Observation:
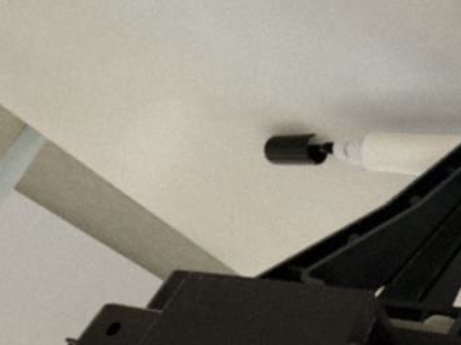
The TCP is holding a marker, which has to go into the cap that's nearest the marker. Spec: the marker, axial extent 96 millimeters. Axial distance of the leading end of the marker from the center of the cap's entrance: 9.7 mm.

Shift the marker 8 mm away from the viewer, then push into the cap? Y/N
No. Tilt the marker's back end 4.2 degrees toward the top of the picture and 2.8 degrees toward the viewer, pivoting on its leading end. Then make that move, and guide it straight in.
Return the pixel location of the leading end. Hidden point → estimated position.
[320, 147]
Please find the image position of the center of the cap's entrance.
[317, 149]
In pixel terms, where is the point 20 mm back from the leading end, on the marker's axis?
[371, 151]
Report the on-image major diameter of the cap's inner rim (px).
27
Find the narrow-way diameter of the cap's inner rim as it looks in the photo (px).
19
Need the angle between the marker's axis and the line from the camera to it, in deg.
47.6
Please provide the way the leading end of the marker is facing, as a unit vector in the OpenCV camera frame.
[-0.73, -0.01, 0.68]
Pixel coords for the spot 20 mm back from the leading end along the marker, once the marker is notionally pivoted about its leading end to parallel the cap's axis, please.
[369, 146]
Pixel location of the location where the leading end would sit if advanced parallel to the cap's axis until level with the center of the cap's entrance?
[299, 147]
